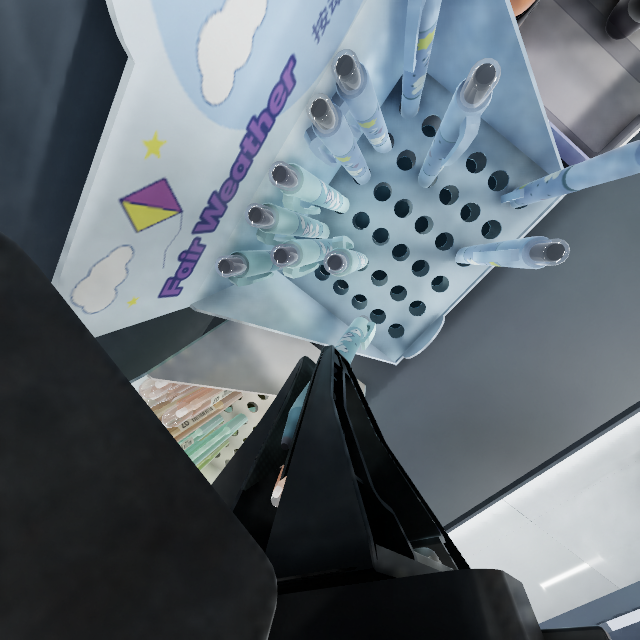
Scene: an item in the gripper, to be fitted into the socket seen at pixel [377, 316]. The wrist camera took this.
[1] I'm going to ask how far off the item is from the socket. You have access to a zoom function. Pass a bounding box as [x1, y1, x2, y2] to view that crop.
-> [310, 280, 410, 380]
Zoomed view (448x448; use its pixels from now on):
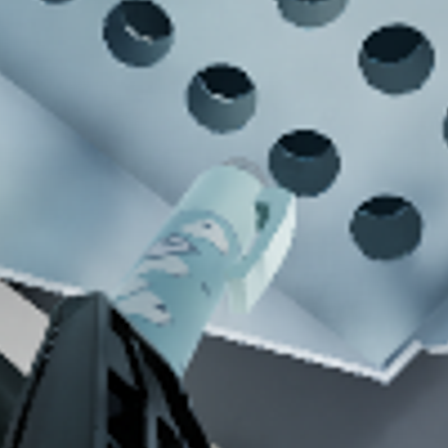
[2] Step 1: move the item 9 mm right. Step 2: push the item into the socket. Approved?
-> No. Tilt the item's tail end 5° right and 4° away from the camera, pivoting on its leading end. Then make that move, and guide it straight in.
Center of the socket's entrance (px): (303, 164)
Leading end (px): (240, 181)
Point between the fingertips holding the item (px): (49, 373)
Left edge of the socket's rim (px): (267, 158)
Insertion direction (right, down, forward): [0.20, -0.32, 0.93]
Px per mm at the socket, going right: 6.3
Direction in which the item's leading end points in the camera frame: [0.29, -0.24, 0.93]
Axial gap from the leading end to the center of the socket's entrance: 12 mm
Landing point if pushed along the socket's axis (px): (245, 158)
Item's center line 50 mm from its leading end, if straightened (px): (213, 314)
